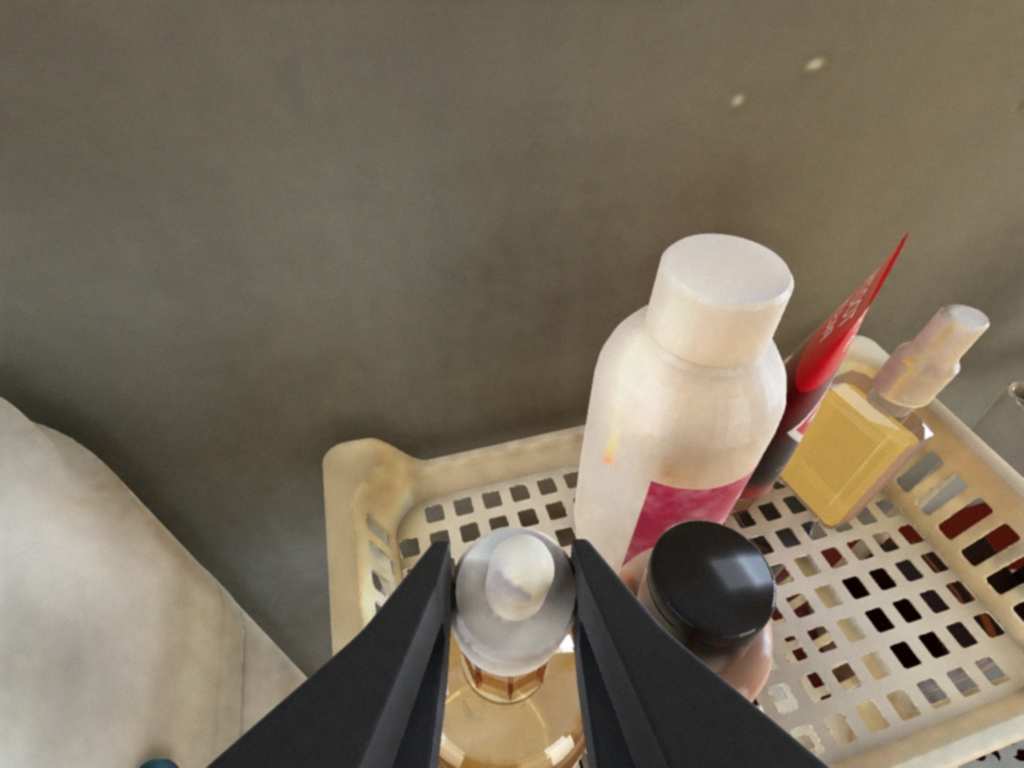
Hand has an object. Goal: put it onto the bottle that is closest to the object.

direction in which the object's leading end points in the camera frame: [-0.01, 0.54, 0.84]
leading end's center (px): (509, 609)
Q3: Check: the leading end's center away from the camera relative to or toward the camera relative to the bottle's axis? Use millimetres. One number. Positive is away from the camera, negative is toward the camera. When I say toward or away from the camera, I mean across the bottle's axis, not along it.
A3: 3
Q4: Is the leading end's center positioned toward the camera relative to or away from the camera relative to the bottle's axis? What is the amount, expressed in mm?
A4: away, 3 mm
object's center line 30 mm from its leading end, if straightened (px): (509, 541)
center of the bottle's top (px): (506, 630)
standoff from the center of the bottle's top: 3 mm
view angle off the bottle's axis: 19 deg
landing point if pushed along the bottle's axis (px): (509, 615)
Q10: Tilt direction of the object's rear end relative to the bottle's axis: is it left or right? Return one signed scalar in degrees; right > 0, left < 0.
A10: 0
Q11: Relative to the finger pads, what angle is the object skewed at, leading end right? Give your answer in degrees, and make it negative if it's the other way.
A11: -1
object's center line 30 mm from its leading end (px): (510, 574)
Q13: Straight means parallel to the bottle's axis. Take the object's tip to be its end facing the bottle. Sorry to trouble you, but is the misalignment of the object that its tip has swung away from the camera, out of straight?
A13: Yes
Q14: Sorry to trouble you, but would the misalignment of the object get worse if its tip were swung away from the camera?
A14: Yes
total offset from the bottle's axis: 3 mm
